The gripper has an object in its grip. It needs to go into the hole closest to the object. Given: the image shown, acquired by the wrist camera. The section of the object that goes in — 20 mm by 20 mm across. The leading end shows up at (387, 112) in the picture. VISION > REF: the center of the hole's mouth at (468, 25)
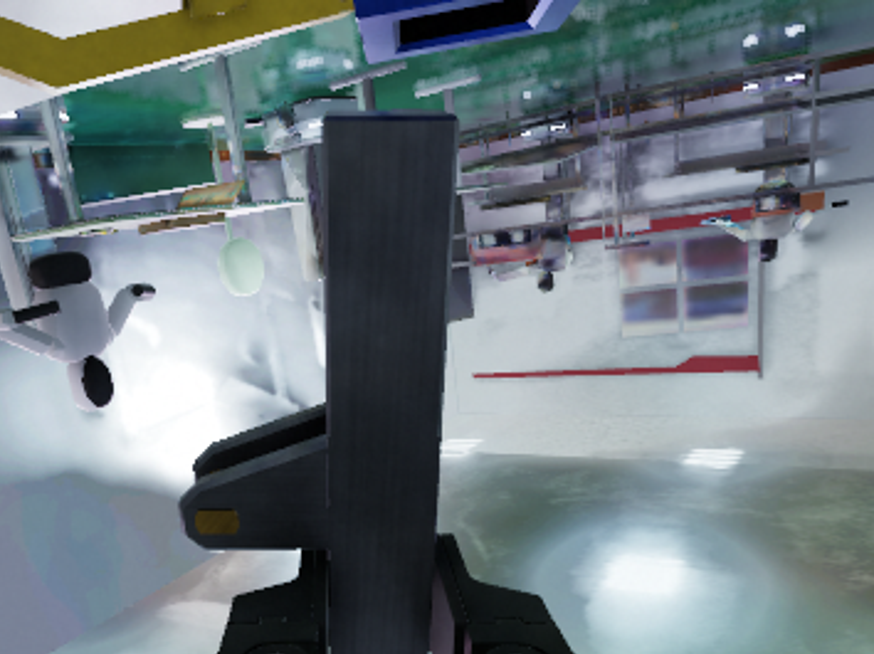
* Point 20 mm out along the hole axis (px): (481, 167)
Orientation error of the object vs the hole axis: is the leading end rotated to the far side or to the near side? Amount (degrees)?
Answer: 9 degrees to the near side
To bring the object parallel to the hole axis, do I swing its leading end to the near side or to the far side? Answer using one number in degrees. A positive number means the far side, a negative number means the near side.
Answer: 9
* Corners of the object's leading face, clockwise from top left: (323, 109), (444, 109), (461, 114), (321, 115)
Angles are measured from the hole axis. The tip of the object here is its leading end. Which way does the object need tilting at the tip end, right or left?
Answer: Left
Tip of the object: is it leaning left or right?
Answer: Right.
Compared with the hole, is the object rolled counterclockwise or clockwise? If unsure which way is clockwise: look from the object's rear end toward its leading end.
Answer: Clockwise
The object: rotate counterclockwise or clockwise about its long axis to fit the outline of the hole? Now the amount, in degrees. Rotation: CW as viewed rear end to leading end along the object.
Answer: 4 degrees counterclockwise
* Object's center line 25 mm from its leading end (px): (384, 275)
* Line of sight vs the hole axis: 79 degrees
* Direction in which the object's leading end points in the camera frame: [0.00, -0.89, -0.46]
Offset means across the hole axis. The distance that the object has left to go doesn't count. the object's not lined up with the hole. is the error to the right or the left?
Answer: to the left
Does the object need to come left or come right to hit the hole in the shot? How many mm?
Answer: Right, 13 mm
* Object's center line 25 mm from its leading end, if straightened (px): (407, 277)
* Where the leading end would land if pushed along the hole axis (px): (378, 40)
